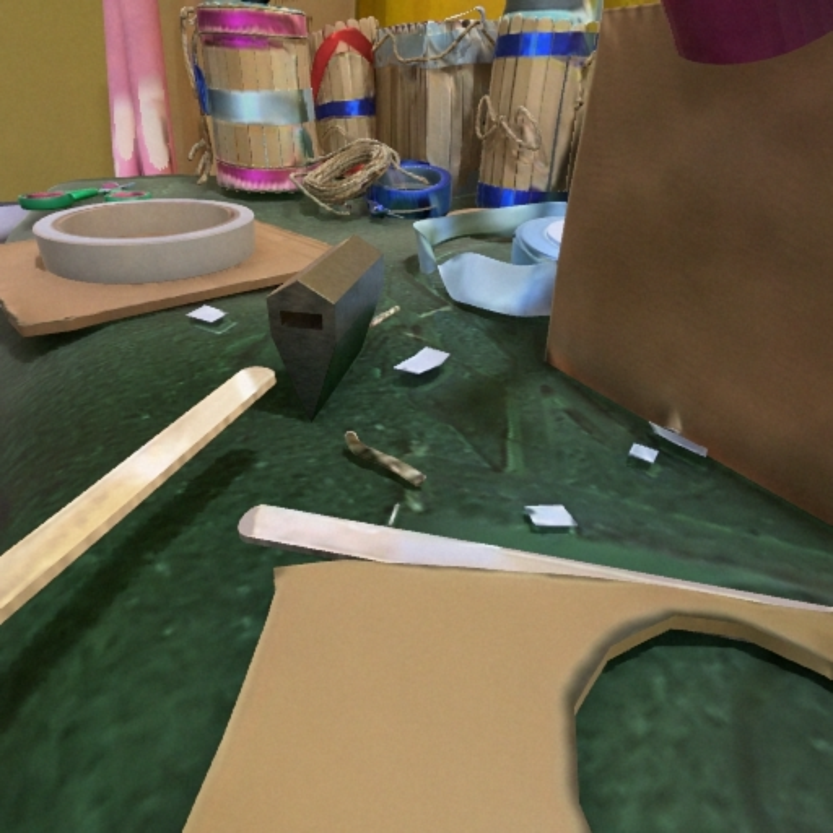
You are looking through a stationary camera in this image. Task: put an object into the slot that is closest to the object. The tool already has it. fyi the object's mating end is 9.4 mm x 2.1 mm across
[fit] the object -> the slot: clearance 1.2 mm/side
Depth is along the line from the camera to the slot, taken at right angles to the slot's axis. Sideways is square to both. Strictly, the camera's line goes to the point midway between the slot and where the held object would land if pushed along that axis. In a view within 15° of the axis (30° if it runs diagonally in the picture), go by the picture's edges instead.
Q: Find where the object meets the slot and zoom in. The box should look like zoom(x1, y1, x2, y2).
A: zoom(150, 270, 330, 450)
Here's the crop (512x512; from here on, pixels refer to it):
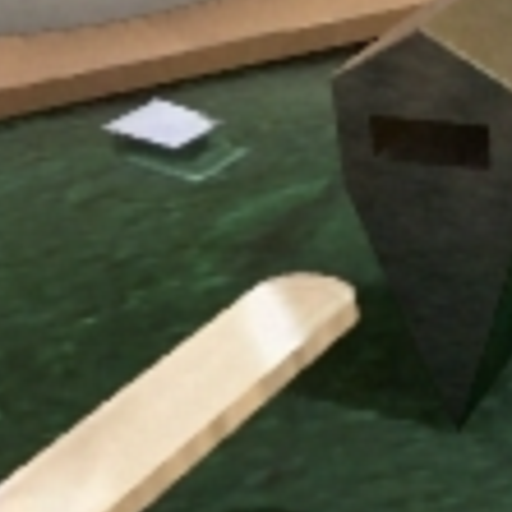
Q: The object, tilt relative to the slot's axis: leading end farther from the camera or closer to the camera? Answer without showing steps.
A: Closer
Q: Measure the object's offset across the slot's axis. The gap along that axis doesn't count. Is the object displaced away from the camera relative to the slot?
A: Yes
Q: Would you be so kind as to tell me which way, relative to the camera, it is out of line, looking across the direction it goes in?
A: Away from the camera
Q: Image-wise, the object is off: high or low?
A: Low
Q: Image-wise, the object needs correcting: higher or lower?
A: Higher
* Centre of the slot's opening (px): (430, 142)
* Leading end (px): (326, 286)
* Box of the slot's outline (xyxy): [368, 113, 492, 171]
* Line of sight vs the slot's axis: 32°
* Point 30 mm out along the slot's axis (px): (281, 285)
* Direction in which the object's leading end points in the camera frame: [0.35, -0.52, 0.77]
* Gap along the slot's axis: 20.0 mm
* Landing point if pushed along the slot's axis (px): (418, 193)
